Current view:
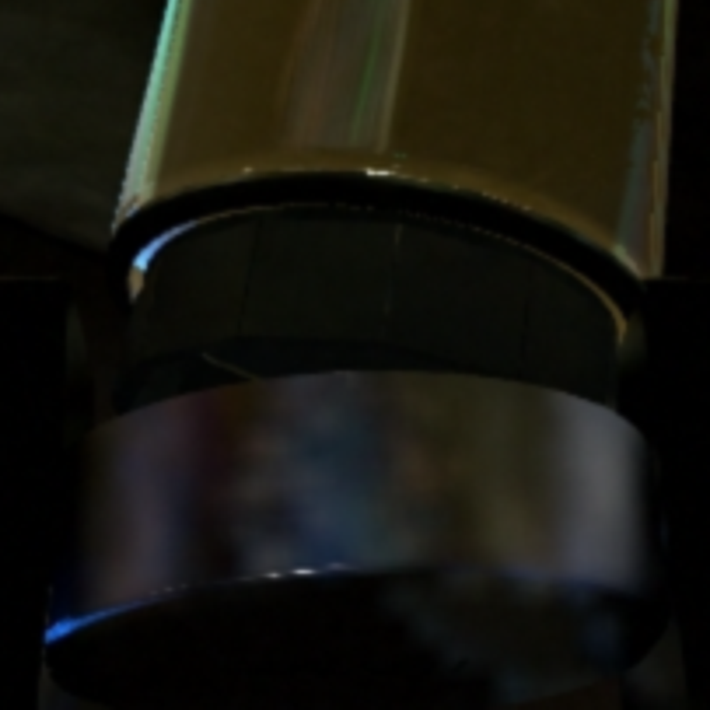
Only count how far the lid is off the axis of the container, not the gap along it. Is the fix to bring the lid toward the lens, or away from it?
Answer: Away from the lens, 1.9 mm.
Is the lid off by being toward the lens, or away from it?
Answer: Toward the lens, 1.9 mm.
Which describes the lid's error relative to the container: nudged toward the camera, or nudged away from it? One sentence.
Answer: It's nudged toward the camera.
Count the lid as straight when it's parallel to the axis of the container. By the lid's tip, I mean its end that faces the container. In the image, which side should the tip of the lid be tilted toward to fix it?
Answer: Right
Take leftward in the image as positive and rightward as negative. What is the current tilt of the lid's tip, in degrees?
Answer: 10°
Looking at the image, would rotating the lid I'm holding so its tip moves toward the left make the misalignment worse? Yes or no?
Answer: Yes
